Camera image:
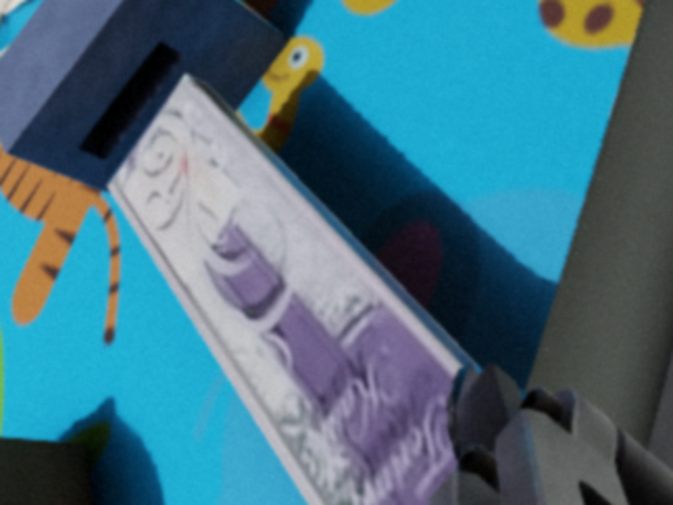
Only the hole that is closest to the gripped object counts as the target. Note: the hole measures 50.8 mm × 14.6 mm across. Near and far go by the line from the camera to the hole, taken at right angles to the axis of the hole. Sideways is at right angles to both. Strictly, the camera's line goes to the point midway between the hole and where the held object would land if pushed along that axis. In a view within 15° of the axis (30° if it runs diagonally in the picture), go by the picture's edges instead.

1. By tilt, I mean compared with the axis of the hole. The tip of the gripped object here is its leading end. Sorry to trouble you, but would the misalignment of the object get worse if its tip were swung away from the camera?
No
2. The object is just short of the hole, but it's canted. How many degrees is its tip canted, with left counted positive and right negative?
+2°
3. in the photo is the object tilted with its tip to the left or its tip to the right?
left
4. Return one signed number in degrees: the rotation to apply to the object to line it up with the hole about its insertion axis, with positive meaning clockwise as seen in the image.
3
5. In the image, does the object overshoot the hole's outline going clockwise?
No.
